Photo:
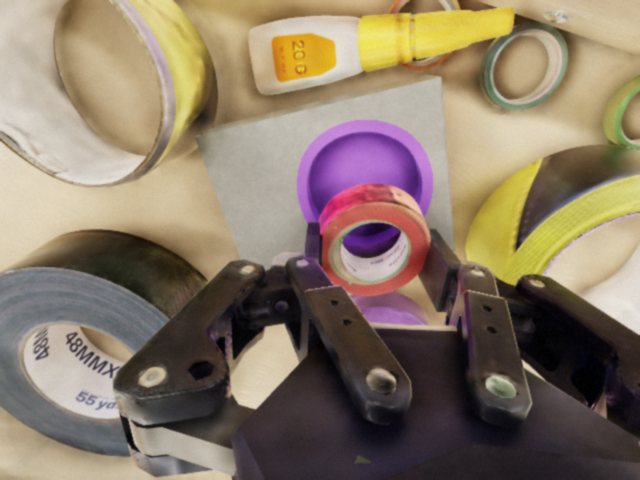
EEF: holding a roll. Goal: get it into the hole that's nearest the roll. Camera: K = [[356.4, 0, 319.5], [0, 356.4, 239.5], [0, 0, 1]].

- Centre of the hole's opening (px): (362, 193)
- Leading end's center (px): (369, 231)
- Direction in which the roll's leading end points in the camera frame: [0.00, -0.58, 0.81]
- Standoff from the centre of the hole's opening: 0.53 cm
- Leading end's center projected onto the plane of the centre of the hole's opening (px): (368, 227)
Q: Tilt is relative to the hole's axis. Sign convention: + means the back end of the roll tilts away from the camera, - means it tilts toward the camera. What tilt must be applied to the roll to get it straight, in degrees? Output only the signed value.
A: -9
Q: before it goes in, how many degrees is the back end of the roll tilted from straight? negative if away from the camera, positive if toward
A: -9°
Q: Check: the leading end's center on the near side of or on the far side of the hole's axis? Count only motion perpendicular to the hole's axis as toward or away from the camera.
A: Far side
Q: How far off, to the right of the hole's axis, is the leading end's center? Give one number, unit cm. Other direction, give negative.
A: 0.10
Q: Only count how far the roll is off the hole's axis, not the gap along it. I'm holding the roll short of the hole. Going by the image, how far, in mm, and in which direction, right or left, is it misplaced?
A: 1.0 mm, right
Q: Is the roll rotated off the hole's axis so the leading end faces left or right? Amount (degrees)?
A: 2° left
